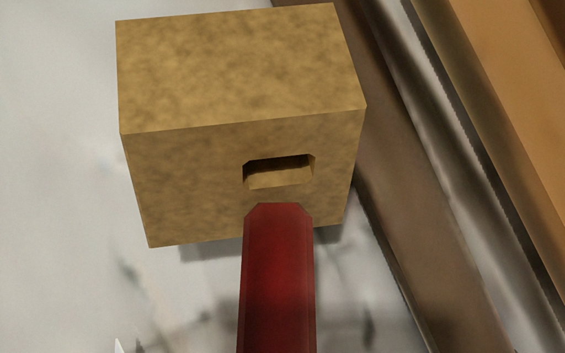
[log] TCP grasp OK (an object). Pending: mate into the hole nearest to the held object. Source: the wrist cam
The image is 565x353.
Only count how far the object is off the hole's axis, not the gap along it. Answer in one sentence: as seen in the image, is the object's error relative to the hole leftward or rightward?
Its error is leftward.
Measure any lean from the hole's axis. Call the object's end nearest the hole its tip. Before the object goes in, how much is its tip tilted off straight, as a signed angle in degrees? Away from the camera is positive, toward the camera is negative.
+9°
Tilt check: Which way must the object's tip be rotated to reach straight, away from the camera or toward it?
The tip must be rotated 9° toward the camera.
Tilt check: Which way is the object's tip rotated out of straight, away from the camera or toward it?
The tip is rotated 9° away from the camera.
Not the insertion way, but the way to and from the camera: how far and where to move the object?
14 mm closer to the camera
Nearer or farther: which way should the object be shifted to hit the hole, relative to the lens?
Nearer
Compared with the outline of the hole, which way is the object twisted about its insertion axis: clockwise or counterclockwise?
It's twisted counterclockwise.
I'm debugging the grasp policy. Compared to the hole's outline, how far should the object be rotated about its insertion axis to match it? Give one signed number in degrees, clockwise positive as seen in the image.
2°
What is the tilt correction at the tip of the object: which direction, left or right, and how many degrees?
Left, 10°
